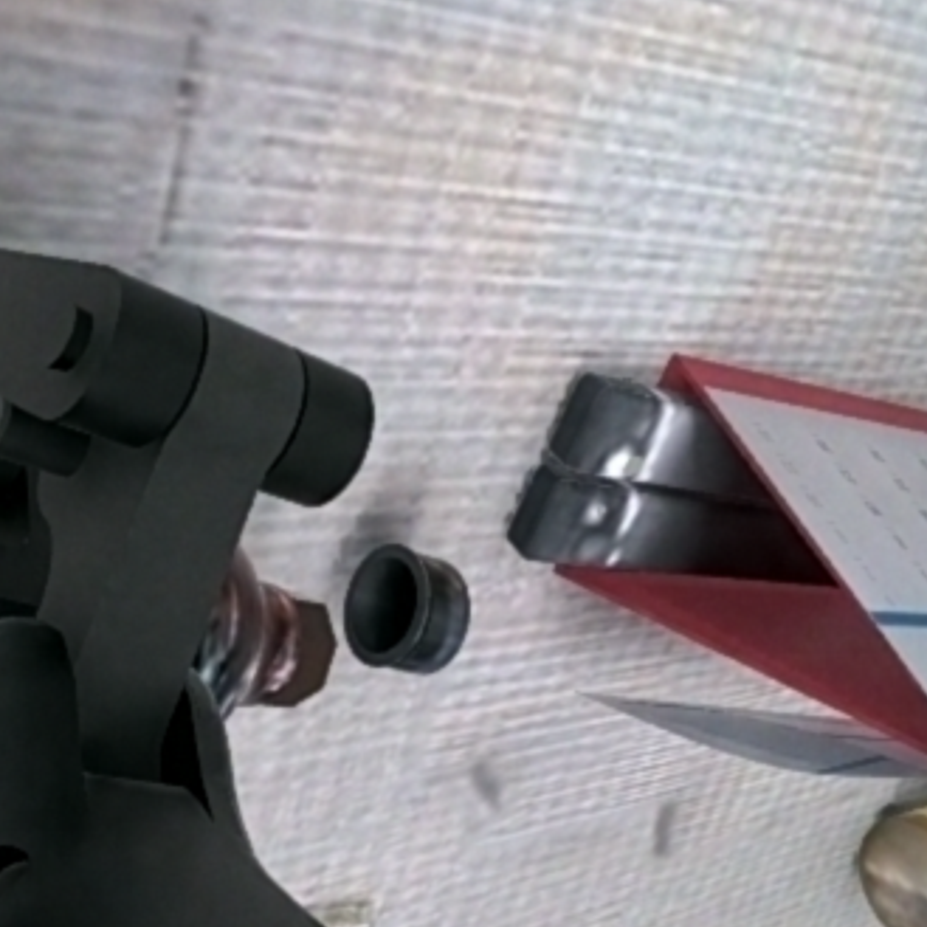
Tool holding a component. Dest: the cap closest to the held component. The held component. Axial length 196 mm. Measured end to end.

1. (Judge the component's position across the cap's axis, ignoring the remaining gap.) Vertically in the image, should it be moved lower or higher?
Higher
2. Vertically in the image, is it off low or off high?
Low
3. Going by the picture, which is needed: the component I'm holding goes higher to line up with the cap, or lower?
higher
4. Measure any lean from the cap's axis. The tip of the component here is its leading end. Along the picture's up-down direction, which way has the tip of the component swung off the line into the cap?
Upward
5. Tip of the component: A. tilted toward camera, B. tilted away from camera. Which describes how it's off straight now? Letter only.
B
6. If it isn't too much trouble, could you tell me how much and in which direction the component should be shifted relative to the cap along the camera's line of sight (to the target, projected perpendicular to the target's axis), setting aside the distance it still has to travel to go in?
9.6 mm away from the camera
